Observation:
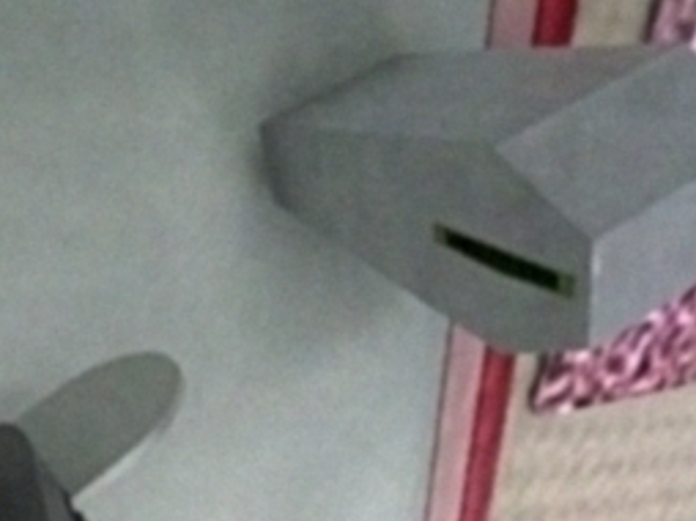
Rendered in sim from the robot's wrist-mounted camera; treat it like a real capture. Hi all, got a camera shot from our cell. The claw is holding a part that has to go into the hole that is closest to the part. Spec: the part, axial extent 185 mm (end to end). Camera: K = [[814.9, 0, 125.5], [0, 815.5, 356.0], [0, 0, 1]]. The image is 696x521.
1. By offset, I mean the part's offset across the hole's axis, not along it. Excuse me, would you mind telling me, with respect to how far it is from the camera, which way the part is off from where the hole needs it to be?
Too near the camera
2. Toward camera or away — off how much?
5.2 mm toward the camera.
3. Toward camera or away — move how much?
5.2 mm away from the camera.
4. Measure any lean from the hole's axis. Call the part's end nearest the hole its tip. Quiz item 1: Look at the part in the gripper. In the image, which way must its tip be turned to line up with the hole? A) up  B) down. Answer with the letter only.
B
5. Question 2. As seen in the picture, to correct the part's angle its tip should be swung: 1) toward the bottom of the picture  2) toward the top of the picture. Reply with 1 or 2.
1
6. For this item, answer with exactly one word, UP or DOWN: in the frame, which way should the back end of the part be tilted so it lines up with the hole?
UP
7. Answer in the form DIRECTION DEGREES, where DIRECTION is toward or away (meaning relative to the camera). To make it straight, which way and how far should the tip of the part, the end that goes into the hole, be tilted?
away 3
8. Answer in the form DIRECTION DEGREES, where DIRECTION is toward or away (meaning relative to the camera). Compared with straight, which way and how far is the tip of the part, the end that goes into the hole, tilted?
toward 3
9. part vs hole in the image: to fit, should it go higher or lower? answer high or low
low
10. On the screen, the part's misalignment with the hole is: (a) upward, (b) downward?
(a) upward
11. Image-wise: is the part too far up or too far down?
Too far up
